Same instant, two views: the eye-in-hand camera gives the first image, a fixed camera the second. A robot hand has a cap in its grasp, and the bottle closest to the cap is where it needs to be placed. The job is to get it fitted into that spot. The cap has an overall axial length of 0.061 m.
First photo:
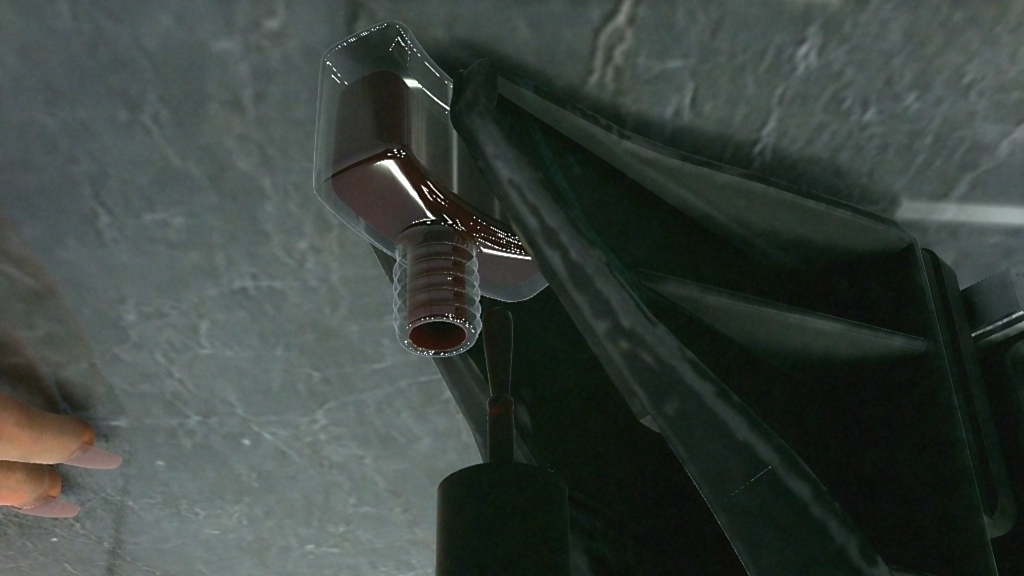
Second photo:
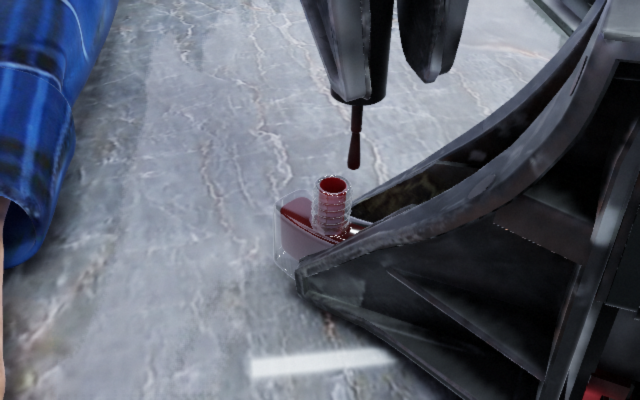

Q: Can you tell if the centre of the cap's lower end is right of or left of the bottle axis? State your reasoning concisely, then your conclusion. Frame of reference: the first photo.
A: Leading end at (497, 312), bottle at (437, 336)
Gap along the axis ≈ 0.4 mm
Pushed straight in, it lands at (497, 310)
Its miss has a component of 59.8 px right
Scale that way ≈ 7.64 px/mm
Offset = 59.8 / 7.64 = 7.8 mm
Answer: Right
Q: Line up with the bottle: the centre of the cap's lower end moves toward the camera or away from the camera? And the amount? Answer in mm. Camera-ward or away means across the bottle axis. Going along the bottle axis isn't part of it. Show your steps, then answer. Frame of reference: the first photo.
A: The first photo: leading end at (497, 312), bottle at (437, 336)
The second photo: leading end at (353, 167), bottle at (333, 184)
Let g be the gap along the axis, d the offset away from the first photo's camera, and s the offset to the right in the first photo
s ≈ 7.8 mm
In the first photo it looks -3.1 mm out along the axis: 0.86 g + 0.52 d - 0.02 s = -3.1
In the second photo it looks 5.4 mm out along the axis: 0.78 g - 0.61 d + 0.17 s = 5.4
Solving: g = 0.3 mm, d = -6.2 mm
Answer: Away, 6.2 mm
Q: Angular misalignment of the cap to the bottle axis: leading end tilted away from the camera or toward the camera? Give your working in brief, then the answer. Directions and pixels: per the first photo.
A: If it were straight, the cap would be seen about 58° from end-on
It's seen about 55° from end-on
Its rear end leans 58 - 55 = 3° toward the camera, so its leading end points away from the camera
Answer: Away
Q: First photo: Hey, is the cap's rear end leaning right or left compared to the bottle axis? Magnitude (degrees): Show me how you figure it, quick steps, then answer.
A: Leading end at (497, 312)
30 mm back along its center line: (501, 532)
If it were straight, that would be at (503, 536)
The difference has a component of 2.2 px left
At about 8.84 px/mm, that's 2.2 / 8.84 = 0.2 mm
Its rear end leans asin(0.2 / 30) = 0° that way
Answer: 0°
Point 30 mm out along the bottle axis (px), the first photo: (435, 554)
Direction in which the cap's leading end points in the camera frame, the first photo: [-0.02, -0.81, 0.59]
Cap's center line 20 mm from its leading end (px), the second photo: (356, 108)
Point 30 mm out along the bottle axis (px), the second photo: (337, 93)
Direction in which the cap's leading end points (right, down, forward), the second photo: [-0.01, 0.78, 0.62]
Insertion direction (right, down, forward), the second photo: [-0.02, 0.76, 0.65]
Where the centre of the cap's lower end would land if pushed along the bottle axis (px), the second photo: (353, 168)
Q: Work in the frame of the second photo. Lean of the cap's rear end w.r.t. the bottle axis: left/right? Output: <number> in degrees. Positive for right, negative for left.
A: -1
